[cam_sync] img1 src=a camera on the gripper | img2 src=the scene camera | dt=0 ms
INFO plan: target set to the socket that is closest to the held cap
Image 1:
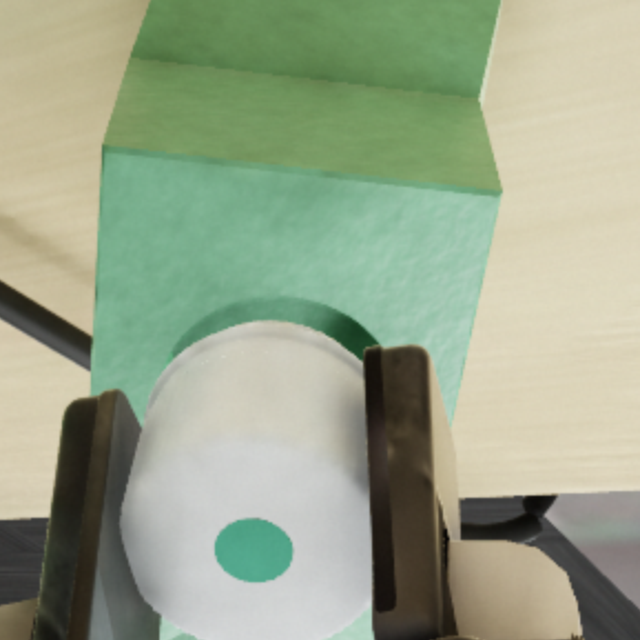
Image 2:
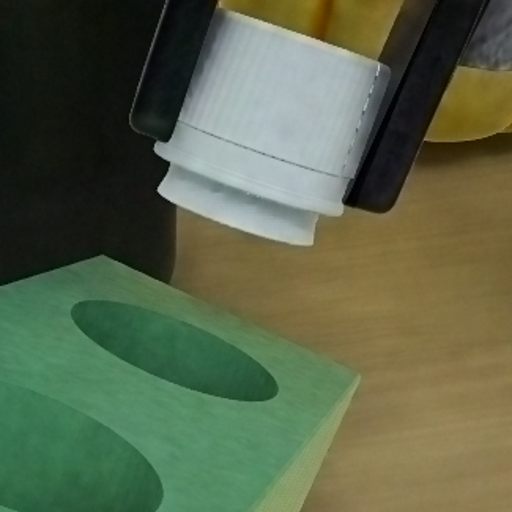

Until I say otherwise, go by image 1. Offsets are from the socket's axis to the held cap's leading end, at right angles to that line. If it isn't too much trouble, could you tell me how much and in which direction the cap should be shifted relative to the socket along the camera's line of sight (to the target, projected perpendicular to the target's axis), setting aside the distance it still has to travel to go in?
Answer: 11.7 mm away from the camera
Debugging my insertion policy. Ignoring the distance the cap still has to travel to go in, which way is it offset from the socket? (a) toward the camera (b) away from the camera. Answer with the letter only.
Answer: a
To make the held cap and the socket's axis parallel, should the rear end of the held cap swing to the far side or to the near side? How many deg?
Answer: 2° to the far side
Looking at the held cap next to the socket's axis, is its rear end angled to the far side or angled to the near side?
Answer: near side
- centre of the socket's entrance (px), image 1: (278, 401)
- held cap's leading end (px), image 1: (273, 410)
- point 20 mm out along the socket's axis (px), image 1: (275, 486)
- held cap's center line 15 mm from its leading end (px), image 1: (264, 478)
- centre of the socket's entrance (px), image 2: (175, 348)
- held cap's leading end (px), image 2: (234, 217)
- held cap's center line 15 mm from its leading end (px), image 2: (267, 124)
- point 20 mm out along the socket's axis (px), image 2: (224, 226)
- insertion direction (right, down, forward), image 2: [-0.35, 0.88, 0.31]
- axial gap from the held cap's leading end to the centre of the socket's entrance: 19.9 mm
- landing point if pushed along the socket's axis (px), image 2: (187, 332)
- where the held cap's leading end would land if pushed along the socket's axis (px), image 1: (277, 329)
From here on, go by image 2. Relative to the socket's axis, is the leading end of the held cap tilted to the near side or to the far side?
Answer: near side
